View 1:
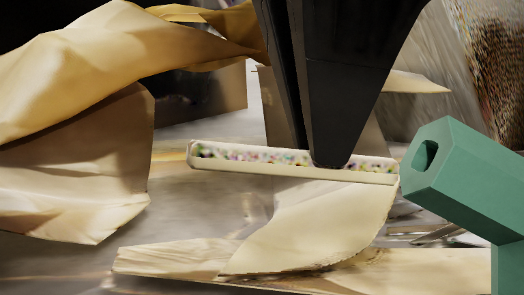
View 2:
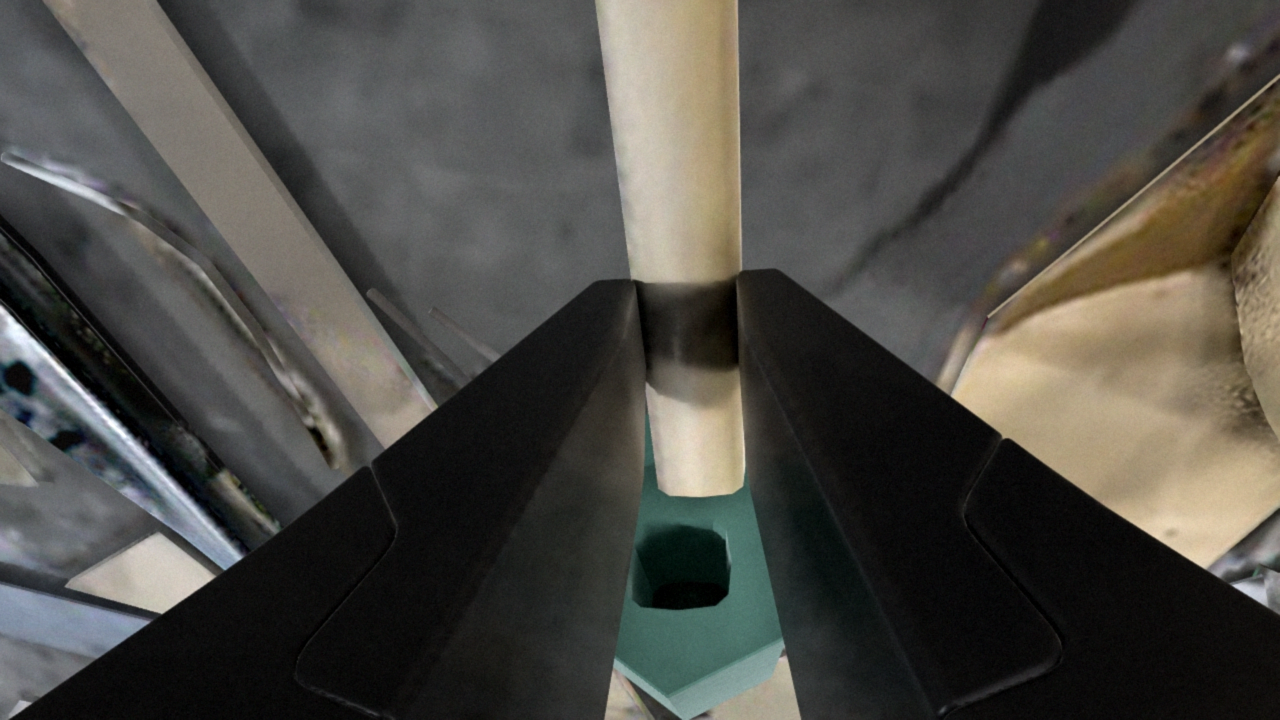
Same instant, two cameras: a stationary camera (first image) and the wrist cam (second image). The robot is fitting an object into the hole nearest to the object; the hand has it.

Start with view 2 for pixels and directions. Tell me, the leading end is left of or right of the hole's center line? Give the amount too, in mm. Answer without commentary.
Right, 4.5 mm

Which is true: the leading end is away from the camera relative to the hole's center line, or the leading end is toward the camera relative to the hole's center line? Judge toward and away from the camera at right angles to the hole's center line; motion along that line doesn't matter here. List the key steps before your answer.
View 2: leading end at [700, 474], hole at [677, 562]
View 1: leading end at [393, 172], hole at [424, 155]
Let g be the gap along the axis, d the offset away from view 2's camera, and s the offset to the right in view 2
s ≈ 4.5 mm
In view 2 it looks 9.5 mm out along the axis: 0.24 g + 0.97 d - 0.09 s = 9.5
In view 1 it looks 6.3 mm out along the axis: 0.88 g - 0.1 d + 0.46 s = 6.3
Solving: g = 5.8 mm, d = 8.8 mm
Answer: Away

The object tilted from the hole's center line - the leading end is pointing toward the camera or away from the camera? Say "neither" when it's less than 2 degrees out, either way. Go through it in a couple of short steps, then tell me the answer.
If it were straight, the object would be seen about 19° from end-on
It's seen about 40° from end-on
Its tail end leans 40 - 19 = 21° away from the camera, so its leading end points toward the camera
Answer: Toward
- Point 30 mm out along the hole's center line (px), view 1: [351, 116]
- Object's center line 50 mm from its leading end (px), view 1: [251, 159]
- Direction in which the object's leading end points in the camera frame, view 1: [0.94, 0.09, 0.32]
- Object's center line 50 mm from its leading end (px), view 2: [671, 76]
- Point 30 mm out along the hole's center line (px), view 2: [658, 484]
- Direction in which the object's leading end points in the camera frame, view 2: [0.10, 0.74, 0.67]
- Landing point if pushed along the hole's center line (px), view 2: [702, 489]
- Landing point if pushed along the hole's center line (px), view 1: [407, 179]
